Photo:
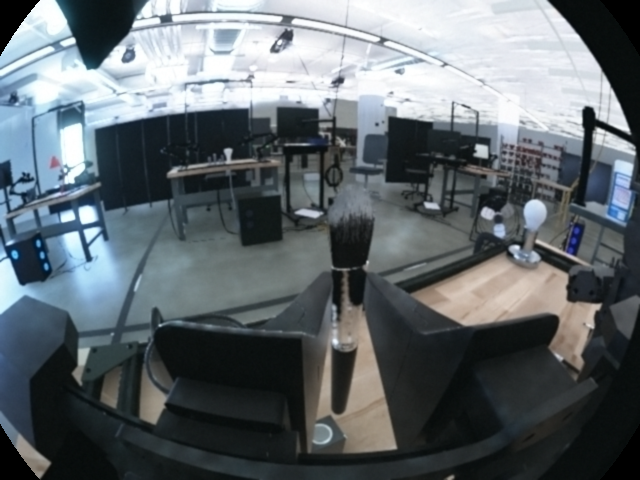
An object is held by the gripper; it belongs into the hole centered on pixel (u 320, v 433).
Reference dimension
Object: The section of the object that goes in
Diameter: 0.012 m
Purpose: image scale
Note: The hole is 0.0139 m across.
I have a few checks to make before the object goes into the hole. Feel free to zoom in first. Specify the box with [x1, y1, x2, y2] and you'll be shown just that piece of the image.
[280, 370, 380, 470]
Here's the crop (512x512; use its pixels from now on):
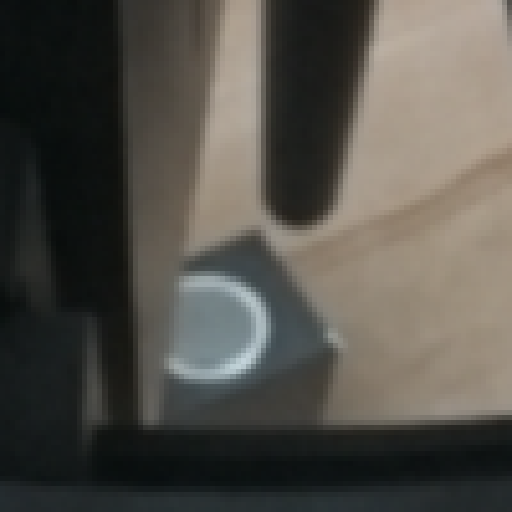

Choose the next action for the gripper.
Shift the object 11.1 mm left and 13.7 mm to the near side. Then push it straight in.
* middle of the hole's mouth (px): [205, 326]
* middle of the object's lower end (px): [298, 211]
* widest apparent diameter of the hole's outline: 102 px
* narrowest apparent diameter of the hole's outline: 84 px
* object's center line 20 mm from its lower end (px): [306, 139]
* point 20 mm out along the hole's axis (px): [207, 267]
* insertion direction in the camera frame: [-0.01, 0.92, 0.38]
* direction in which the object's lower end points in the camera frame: [0.00, 0.92, 0.39]
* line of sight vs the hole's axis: 23.9°
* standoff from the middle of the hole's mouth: 12.9 mm
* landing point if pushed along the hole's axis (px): [292, 251]
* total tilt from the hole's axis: 1.0°
